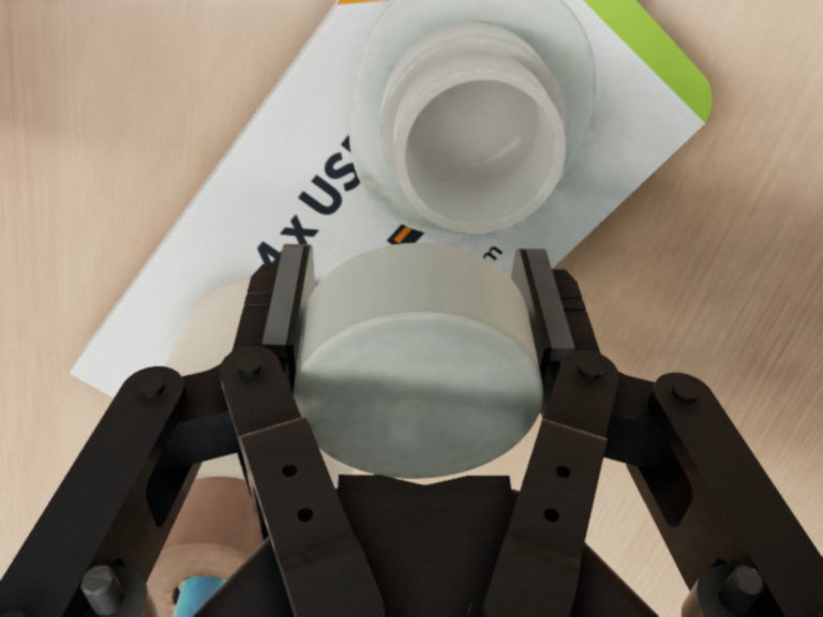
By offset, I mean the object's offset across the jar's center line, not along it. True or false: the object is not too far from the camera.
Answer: False
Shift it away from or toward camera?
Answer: Toward
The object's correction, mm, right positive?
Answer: 22 mm
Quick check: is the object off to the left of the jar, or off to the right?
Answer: It's off to the left.
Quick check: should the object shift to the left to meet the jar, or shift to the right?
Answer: It should shift to the right.
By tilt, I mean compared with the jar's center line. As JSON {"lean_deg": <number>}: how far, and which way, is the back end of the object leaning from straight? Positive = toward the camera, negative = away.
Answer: {"lean_deg": -10}
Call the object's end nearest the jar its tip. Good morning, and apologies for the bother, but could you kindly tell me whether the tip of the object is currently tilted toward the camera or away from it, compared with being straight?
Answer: Toward
